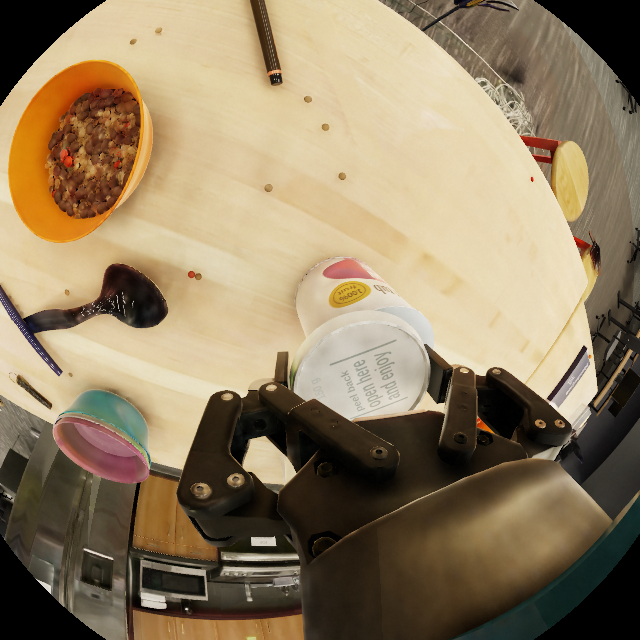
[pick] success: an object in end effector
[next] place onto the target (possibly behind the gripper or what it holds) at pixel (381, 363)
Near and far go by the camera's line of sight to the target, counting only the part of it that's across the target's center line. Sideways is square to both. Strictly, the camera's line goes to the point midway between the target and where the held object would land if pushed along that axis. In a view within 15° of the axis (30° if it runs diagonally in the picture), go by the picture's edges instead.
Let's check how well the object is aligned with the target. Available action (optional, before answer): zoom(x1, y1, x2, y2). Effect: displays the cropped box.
zoom(200, 200, 510, 510)
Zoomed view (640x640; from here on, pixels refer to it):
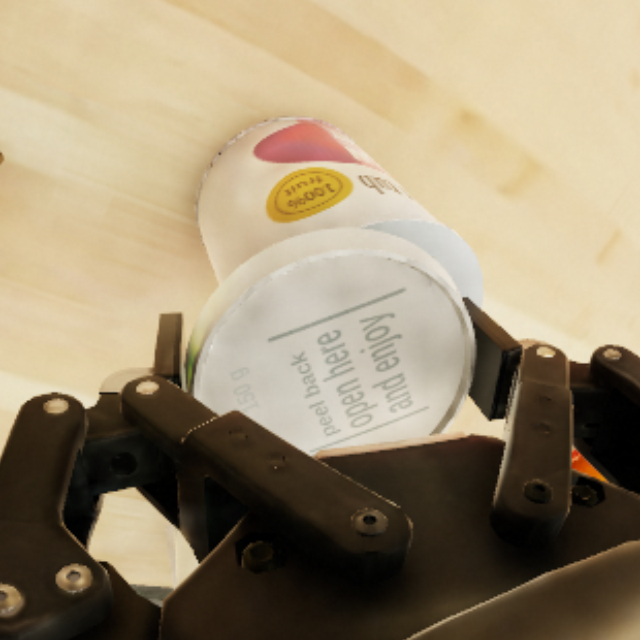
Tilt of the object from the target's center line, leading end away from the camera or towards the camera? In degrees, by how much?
Away, 14°
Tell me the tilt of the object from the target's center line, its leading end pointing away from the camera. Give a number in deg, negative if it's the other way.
14
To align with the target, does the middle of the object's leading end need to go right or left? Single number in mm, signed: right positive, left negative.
14.4
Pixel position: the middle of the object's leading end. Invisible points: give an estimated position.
[333, 369]
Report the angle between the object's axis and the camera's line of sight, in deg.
34°
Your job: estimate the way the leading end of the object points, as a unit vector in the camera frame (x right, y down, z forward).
[-0.10, -0.32, 0.94]
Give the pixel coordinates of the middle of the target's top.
[374, 337]
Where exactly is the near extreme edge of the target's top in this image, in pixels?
[325, 243]
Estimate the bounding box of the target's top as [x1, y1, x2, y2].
[246, 221, 483, 426]
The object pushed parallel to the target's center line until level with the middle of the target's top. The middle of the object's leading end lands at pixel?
[321, 347]
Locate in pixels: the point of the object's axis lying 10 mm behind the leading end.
[342, 389]
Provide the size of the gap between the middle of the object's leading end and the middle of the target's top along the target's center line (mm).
9.6 mm
